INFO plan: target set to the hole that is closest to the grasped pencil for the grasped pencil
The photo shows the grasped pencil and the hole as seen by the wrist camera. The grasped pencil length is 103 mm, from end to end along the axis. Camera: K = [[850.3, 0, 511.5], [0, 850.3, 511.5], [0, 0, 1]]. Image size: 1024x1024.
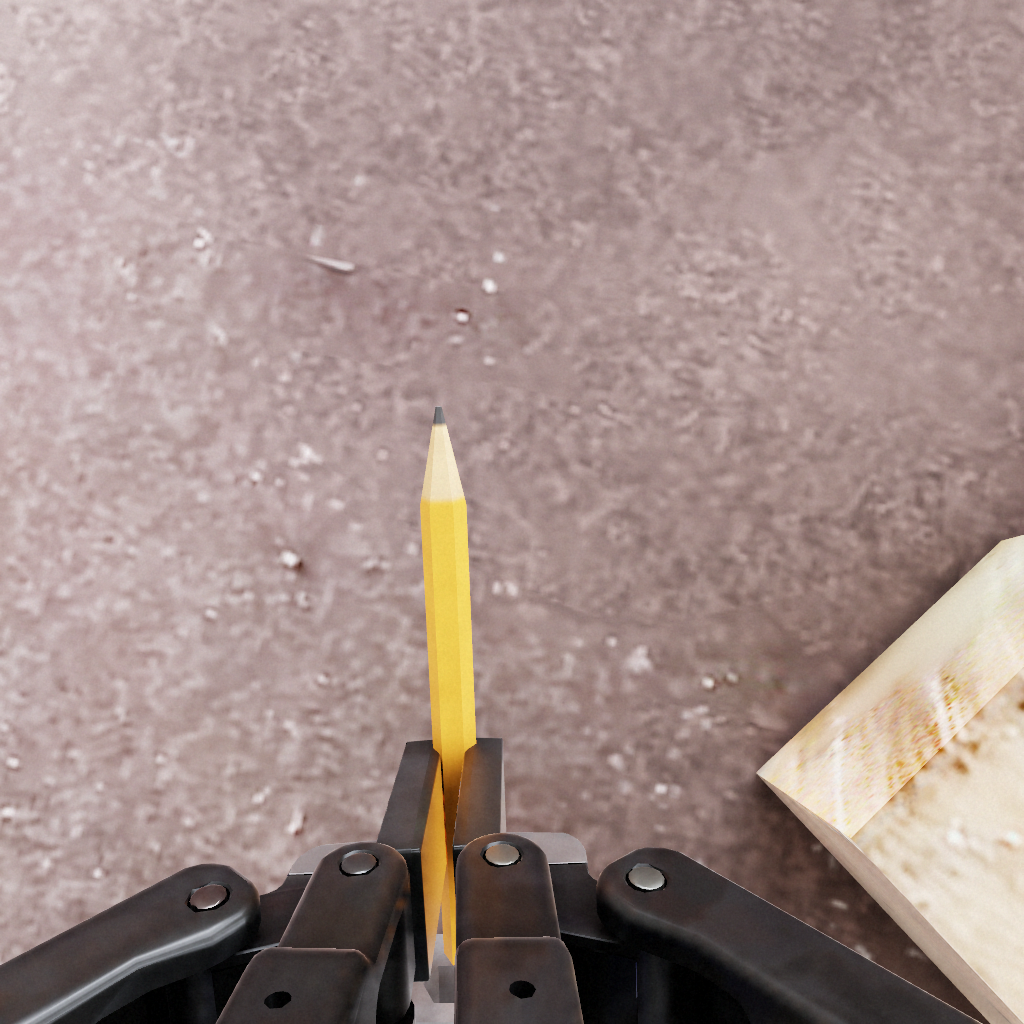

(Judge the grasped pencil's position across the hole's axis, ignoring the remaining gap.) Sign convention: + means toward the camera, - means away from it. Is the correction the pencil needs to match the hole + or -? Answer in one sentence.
The correction is +.
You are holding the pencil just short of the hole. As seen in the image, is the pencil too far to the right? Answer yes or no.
Yes
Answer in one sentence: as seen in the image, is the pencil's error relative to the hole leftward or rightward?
Its error is rightward.
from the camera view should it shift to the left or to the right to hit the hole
to the left
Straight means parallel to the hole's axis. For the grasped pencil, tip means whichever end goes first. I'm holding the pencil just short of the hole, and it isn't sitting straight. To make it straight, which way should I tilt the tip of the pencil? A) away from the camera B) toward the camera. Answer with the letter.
A
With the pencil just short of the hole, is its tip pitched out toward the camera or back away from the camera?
Out toward the camera
